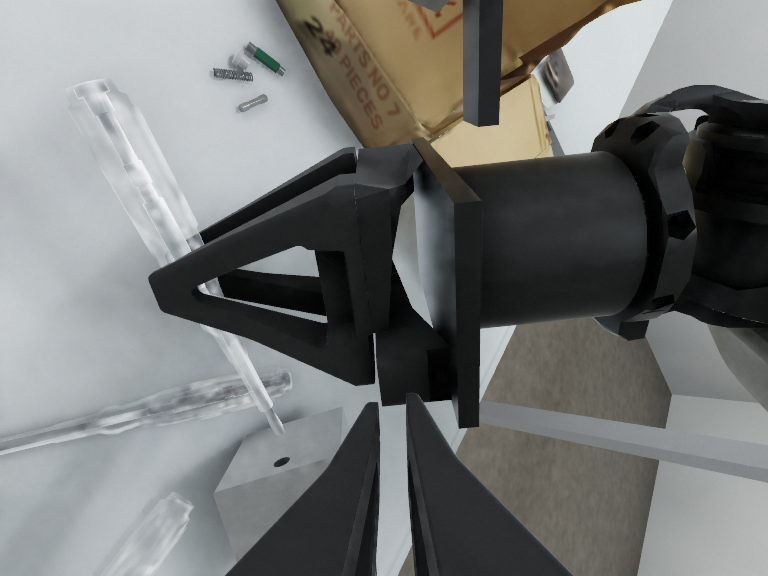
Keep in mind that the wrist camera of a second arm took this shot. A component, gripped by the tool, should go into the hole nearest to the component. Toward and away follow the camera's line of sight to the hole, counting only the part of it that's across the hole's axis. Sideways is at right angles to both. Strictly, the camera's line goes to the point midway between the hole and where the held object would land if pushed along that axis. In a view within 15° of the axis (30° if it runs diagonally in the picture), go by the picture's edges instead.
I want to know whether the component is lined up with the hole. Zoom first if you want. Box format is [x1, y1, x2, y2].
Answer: [210, 360, 370, 520]
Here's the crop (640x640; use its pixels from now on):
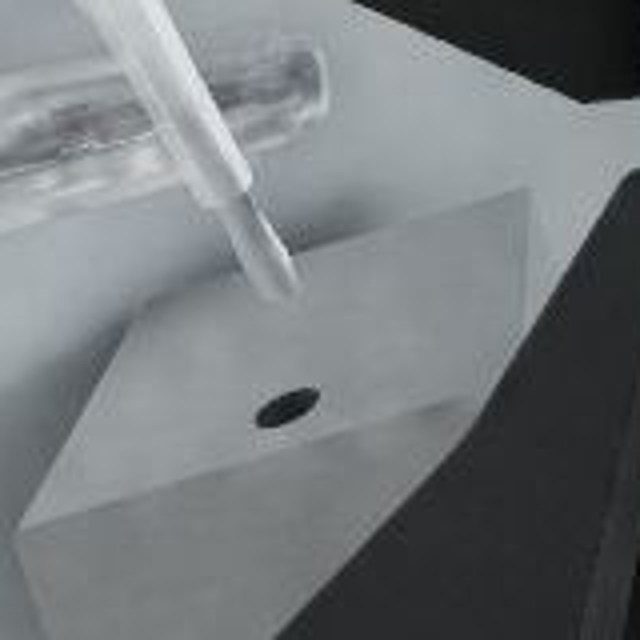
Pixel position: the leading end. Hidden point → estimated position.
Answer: [284, 295]
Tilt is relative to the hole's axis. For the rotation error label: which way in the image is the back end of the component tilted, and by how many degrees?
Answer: Left, 8°
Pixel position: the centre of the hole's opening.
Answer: [287, 408]
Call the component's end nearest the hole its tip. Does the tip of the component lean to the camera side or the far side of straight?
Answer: It leans to the far side, by 18°.
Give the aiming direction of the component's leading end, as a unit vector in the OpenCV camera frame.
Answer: [0.27, 0.85, 0.45]
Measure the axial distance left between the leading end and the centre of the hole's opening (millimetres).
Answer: 9.7 mm
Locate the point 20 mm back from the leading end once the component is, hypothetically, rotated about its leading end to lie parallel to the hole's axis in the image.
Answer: [231, 130]
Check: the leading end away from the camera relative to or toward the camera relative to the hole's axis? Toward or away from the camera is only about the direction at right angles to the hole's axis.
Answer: away
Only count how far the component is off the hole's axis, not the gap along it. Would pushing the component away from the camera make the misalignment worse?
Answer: Yes
